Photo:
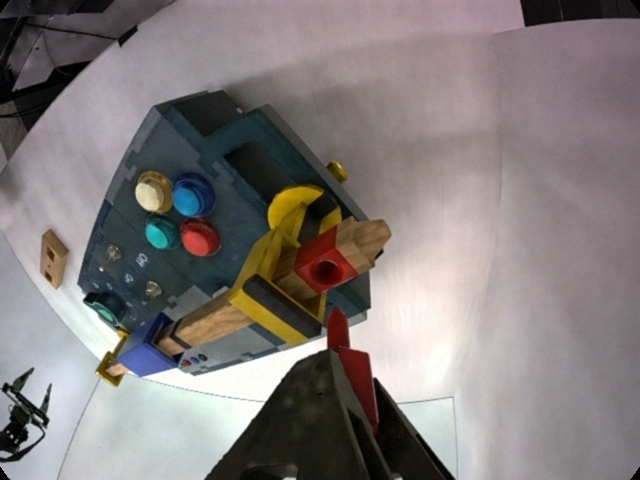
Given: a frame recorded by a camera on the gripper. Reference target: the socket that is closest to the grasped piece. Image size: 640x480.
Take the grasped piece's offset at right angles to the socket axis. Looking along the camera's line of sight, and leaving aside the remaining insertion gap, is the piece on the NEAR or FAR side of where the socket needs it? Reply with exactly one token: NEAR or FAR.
FAR
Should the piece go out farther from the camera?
No
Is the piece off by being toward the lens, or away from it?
Away from the lens, 3.5 mm.
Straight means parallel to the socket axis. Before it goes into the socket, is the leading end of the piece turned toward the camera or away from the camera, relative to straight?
away
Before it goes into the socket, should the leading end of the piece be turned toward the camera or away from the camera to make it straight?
toward
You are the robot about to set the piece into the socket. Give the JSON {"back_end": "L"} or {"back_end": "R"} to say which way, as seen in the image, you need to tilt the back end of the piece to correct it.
{"back_end": "L"}
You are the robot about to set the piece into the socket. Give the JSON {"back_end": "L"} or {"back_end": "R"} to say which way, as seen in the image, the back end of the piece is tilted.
{"back_end": "R"}
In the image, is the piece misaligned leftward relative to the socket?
No
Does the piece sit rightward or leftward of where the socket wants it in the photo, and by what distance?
Rightward, 5.1 mm
